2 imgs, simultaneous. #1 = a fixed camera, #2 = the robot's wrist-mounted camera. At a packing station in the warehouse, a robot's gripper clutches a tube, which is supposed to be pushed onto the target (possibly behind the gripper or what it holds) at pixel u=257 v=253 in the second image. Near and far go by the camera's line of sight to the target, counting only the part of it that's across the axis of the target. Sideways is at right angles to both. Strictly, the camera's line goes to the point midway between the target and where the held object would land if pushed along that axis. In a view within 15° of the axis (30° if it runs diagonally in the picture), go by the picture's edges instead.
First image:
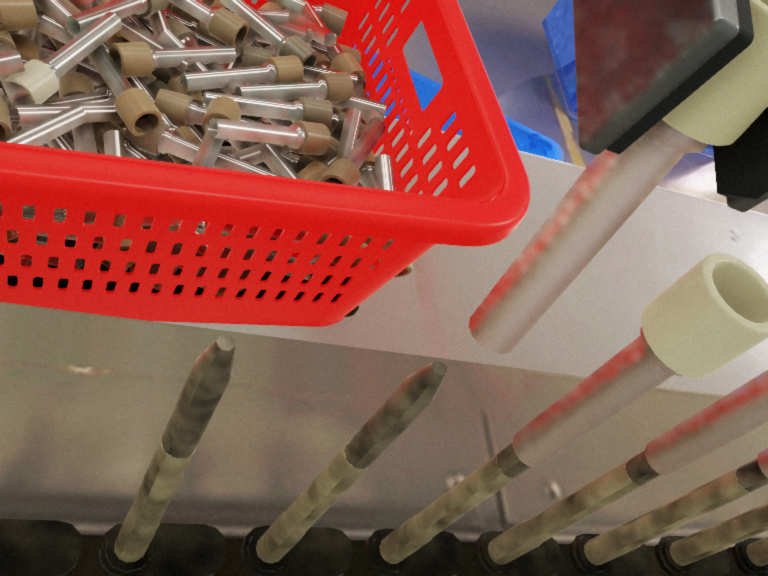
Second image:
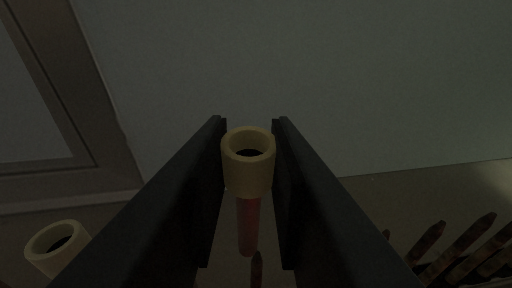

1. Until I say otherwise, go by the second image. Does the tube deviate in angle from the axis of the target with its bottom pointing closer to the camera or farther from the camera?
Farther
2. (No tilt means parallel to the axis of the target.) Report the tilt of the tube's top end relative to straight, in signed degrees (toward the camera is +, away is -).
+5°
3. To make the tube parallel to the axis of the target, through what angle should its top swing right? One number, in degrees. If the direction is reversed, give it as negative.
-1
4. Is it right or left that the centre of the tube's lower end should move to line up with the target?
Right
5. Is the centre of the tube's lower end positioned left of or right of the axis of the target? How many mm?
Left, 6.3 mm
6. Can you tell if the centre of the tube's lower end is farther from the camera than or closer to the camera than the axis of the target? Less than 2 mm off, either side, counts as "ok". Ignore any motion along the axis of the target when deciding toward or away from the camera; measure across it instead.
Closer
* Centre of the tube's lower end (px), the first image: (492, 332)
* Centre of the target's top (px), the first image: (439, 368)
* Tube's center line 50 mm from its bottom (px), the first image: (624, 172)
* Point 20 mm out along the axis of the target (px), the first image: (480, 324)
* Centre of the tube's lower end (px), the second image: (247, 247)
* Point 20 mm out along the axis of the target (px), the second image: (258, 236)
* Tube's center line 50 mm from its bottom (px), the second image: (248, 200)
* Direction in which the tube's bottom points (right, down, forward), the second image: [-0.03, 0.77, 0.63]
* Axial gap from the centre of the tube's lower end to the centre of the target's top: 14.1 mm
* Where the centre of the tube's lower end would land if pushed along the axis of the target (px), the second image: (247, 258)
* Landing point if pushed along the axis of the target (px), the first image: (463, 361)
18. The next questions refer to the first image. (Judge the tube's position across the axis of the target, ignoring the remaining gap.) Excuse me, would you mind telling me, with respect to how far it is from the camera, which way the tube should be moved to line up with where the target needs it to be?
Nearer the camera
